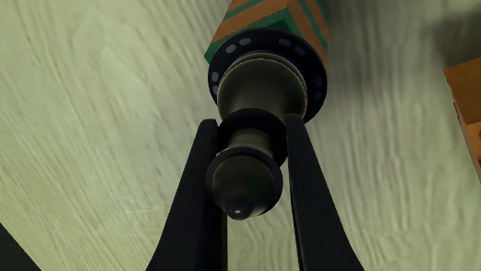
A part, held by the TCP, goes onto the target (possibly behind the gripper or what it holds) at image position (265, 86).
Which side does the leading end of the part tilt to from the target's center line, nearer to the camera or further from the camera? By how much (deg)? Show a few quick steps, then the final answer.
Leading end at (262, 95)
50 mm back along its center line: (247, 165)
If it were straight, that would be at (232, 218)
The difference has a component of 47.6 px nearer to the camera
At about 3.21 px/mm, that's 47.6 / 3.21 = 14.8 mm
Its back end leans asin(14.8 / 50) = 17° that way, so its leading end points further from the camera
=> Further, 17°
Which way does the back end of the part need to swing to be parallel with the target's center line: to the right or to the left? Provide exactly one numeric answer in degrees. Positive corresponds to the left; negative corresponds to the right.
+1
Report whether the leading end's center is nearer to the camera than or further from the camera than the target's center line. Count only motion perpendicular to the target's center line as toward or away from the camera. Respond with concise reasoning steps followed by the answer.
Leading end at (262, 95), target at (265, 86)
Gap along the axis ≈ 7.1 mm
Pushed straight on, it lands at (265, 83)
Its miss has a component of 2.2 px nearer to the camera
Scale that way ≈ 2.55 px/mm
Offset = 2.2 / 2.55 = 0.9 mm
=> Nearer
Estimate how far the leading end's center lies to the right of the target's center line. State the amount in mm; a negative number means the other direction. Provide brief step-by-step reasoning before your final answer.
Leading end at (262, 95), target at (265, 86)
Gap along the axis ≈ 7.1 mm
Pushed straight on, it lands at (265, 83)
Its miss has a component of 0.9 px to the left
Scale that way ≈ 3.03 px/mm
Offset = 0.9 / 3.03 = 0.3 mm
=> -0.3
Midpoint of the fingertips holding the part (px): (252, 125)
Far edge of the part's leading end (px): (253, 135)
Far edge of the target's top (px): (254, 131)
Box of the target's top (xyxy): [207, 30, 327, 133]
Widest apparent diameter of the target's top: 121 px
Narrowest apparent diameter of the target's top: 102 px
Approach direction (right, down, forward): [0.20, -0.56, 0.80]
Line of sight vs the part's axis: 17°
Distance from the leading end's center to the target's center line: 0.9 mm
